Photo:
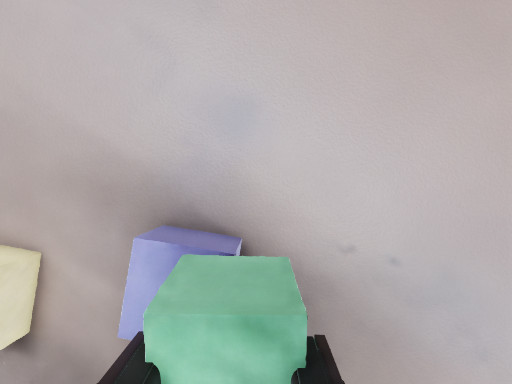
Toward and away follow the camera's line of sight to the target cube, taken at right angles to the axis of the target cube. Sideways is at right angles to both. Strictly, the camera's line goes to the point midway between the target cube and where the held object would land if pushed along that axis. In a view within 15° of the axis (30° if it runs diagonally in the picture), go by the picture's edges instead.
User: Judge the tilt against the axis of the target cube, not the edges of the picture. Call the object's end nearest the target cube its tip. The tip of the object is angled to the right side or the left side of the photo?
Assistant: It is angled to the left side.

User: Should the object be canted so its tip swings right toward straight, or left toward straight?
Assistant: Right

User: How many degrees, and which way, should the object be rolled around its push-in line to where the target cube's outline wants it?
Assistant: 9.0° clockwise.

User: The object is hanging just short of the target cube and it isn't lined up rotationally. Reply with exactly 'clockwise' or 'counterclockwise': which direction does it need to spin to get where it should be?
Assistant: clockwise

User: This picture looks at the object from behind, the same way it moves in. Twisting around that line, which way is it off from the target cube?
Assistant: Counterclockwise.

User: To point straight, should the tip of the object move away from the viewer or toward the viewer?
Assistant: away

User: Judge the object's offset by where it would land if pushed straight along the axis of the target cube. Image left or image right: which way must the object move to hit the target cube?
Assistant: Image left

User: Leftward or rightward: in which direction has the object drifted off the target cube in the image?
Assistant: Rightward

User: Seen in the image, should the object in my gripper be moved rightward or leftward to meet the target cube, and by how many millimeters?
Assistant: Leftward, 32.2 mm
